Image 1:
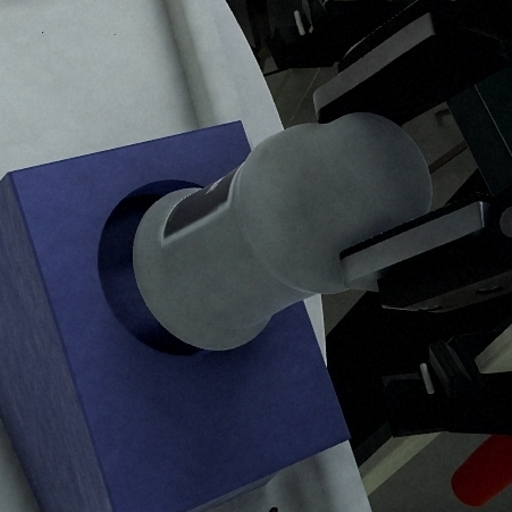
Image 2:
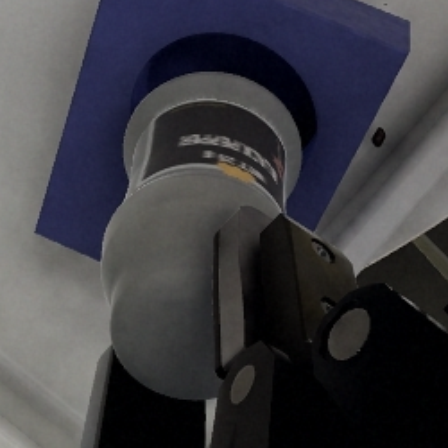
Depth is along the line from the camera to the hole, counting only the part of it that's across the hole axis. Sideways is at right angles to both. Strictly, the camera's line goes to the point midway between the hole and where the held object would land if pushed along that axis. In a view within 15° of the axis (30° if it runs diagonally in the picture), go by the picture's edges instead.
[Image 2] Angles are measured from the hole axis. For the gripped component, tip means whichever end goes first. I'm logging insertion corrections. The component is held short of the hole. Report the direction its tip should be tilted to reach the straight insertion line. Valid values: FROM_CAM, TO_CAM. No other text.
TO_CAM
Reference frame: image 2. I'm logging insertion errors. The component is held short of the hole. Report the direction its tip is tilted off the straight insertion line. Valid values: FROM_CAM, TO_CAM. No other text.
FROM_CAM
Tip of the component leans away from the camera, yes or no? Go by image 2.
Yes
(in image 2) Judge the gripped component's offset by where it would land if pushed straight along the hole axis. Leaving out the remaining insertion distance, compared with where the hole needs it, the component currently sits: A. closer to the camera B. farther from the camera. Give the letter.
B
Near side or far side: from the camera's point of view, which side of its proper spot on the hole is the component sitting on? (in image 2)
Far side
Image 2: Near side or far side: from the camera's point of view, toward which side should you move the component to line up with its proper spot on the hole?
Near side
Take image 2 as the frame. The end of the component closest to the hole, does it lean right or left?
It leans left.
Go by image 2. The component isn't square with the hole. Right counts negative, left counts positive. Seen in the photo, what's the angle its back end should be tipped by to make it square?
8°
